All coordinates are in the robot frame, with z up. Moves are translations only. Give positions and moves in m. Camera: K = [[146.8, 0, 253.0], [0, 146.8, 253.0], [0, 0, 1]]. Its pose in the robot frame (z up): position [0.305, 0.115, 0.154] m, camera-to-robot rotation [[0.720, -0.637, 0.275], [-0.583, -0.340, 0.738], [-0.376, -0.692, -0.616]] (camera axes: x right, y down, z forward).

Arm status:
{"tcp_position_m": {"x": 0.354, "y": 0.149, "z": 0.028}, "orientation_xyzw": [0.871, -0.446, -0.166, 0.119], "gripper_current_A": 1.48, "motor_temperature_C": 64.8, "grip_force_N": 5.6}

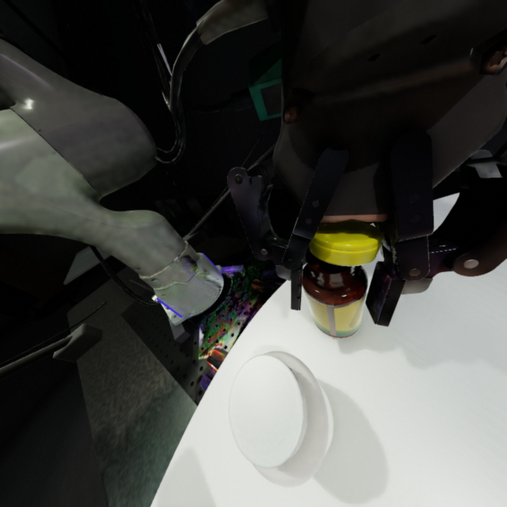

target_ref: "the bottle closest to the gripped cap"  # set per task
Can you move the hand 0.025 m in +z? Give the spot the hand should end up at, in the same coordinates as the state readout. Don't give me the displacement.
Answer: {"x": 0.354, "y": 0.149, "z": 0.053}
